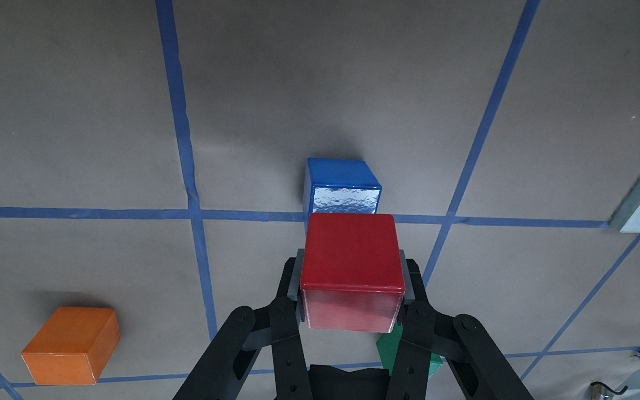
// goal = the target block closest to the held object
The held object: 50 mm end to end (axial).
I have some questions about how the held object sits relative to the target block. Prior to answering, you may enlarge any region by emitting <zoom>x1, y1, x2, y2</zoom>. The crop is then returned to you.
<zoom>230, 100, 460, 330</zoom>
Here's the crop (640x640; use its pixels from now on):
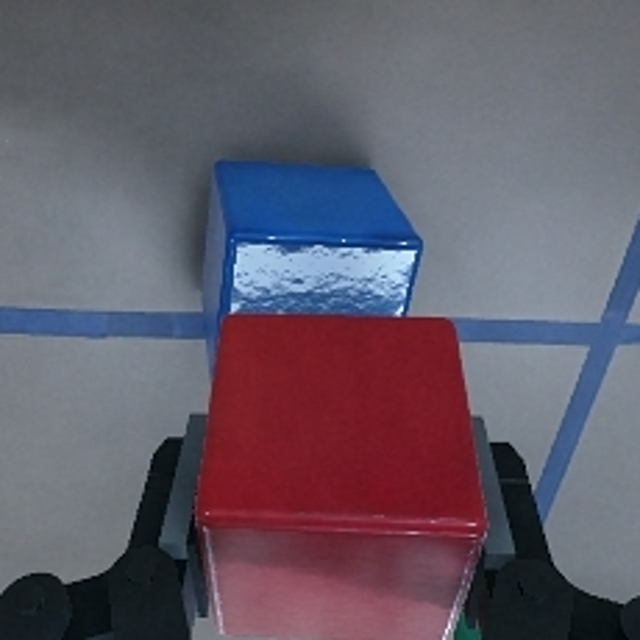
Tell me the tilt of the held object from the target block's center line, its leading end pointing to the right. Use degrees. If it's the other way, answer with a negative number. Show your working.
Leading end at (333, 383)
30 mm back along its center line: (334, 497)
If it were straight, that would be at (364, 475)
The difference has a component of 36.6 px to the left
At about 4.97 px/mm, that's 36.6 / 4.97 = 7.4 mm
Its rear end leans asin(7.4 / 30) = 14° that way, so its leading end points to the right
So: +14
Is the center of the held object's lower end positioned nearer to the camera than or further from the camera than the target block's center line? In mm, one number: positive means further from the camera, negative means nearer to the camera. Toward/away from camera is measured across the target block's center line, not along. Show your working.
Leading end at (333, 383), target block at (315, 323)
Gap along the axis ≈ 22.3 mm
Pushed straight on, it lands at (315, 329)
Its miss has a component of 6.1 px further from the camera
Scale that way ≈ 3.19 px/mm
Offset = 6.1 / 3.19 = 1.9 mm
So: +1.9
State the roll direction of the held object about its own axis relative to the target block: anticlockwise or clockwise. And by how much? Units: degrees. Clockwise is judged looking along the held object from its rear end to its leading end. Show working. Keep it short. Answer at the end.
Across its leading end, its midline runs from (229, 379) to (439, 386)
Matched to the target block, that would run from (229, 369) to (436, 396)
So it's rolled about 9° anticlockwise
So: anticlockwise, 9°
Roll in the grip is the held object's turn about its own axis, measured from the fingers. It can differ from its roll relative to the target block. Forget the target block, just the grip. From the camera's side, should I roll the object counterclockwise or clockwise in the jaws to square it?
counterclockwise
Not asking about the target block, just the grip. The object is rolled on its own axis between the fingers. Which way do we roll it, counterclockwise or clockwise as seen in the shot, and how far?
Counterclockwise, 3°
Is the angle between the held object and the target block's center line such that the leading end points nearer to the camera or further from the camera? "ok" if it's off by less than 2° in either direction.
nearer
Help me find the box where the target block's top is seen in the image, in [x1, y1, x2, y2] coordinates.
[212, 233, 427, 400]
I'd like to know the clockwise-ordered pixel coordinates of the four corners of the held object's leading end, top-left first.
(222, 307), (454, 312), (427, 447), (235, 440)
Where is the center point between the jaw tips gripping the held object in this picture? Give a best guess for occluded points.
(334, 456)
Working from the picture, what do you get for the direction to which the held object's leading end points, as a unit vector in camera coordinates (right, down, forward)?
[0.07, -0.68, 0.73]
